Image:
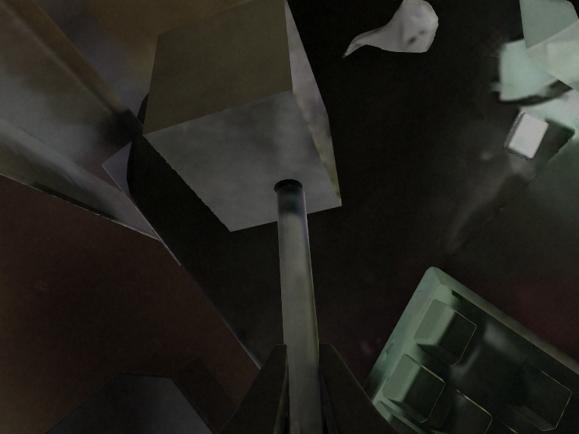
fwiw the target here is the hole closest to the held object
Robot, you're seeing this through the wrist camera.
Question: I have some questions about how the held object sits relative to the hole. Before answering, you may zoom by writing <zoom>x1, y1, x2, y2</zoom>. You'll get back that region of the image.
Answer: <zoom>220, 140, 350, 270</zoom>
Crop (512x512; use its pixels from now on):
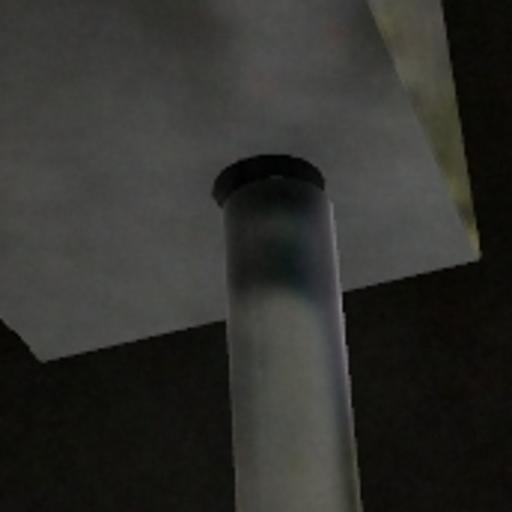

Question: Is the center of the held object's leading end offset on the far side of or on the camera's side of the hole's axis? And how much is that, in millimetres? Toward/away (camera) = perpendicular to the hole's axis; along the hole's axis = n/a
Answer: Camera's side, 4 mm
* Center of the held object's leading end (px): x=275, y=191
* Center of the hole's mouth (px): x=268, y=188
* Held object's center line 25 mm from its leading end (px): x=295, y=459
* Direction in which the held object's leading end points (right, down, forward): [-0.06, -0.84, 0.54]

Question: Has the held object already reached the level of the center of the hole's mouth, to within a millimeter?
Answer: No
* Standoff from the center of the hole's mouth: 3 mm
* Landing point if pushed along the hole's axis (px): x=273, y=162
